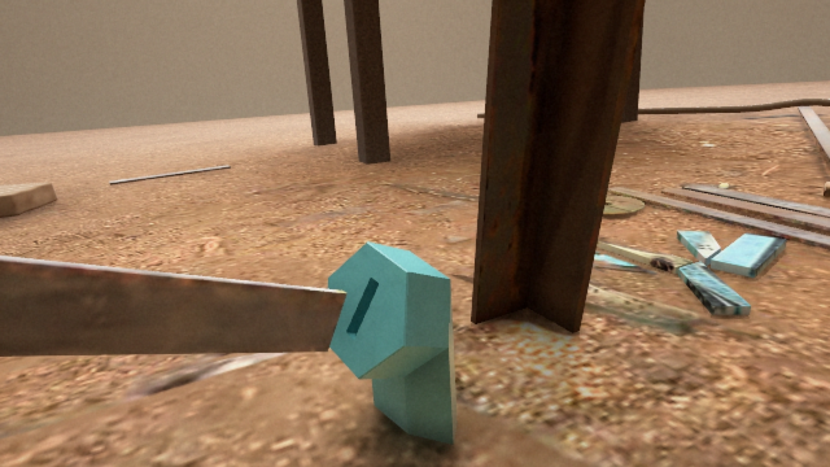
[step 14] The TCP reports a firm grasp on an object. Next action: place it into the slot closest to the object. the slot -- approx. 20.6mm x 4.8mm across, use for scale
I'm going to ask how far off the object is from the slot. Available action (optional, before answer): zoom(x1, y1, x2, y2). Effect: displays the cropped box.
zoom(160, 147, 480, 467)
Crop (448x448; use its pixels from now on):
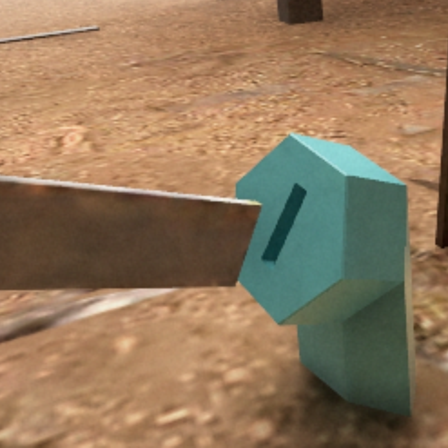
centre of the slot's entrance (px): (283, 226)
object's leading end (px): (245, 244)
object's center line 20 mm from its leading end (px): (163, 240)
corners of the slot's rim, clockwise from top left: (295, 181), (307, 191), (271, 271), (260, 259)
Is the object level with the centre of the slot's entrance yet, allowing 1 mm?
no
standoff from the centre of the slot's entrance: 12 mm
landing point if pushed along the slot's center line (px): (288, 246)
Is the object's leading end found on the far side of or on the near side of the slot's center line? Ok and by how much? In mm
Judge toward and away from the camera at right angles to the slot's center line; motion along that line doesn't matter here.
2 mm to the near side
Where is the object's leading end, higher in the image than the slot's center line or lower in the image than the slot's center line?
lower
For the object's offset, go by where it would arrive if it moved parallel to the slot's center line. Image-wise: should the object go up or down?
Up
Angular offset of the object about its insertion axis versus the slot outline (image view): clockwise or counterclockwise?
counterclockwise
